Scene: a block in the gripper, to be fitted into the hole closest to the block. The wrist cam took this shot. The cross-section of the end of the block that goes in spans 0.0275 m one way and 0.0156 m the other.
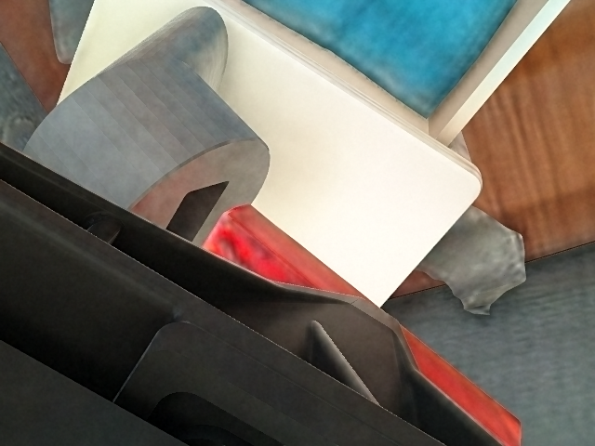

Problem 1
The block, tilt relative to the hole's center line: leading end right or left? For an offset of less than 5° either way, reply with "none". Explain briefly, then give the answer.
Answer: Leading end at (209, 246)
10 mm back along its center line: (238, 270)
If it were straight, that would be at (234, 274)
The difference has a component of 5.8 px right
At about 3.97 px/mm, that's 5.8 / 3.97 = 1.5 mm
Its back end leans asin(1.5 / 10) = 9° that way, so its leading end points left
Answer: Left
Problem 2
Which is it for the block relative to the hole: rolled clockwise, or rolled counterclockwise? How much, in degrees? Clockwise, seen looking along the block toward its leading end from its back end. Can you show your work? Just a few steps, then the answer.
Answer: Across its leading end, its midline runs from (183, 285) to (236, 205)
Matched to the hole, that would run from (189, 281) to (230, 207)
So it's rolled about 12° clockwise
Answer: Clockwise, 12°
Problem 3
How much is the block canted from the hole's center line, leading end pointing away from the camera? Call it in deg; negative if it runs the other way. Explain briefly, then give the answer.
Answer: If it were straight, the block would be seen about 72° from end-on
It's seen about 76° from end-on
Its back end leans 76 - 72 = 4° away from the camera, so its leading end points toward the camera
Answer: -4
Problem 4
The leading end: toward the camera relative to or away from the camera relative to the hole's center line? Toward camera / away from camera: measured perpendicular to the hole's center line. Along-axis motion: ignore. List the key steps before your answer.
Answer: Leading end at (209, 246), hole at (186, 223)
Gap along the axis ≈ 9.8 mm
Pushed straight in, it lands at (185, 220)
Its miss has a component of 3.6 px toward the camera
Scale that way ≈ 1.4 px/mm
Offset = 3.6 / 1.4 = 2.6 mm
Answer: Toward
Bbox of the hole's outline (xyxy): [143, 179, 230, 267]
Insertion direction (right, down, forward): [-0.67, -0.70, 0.25]
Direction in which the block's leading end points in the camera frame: [-0.77, -0.61, 0.17]
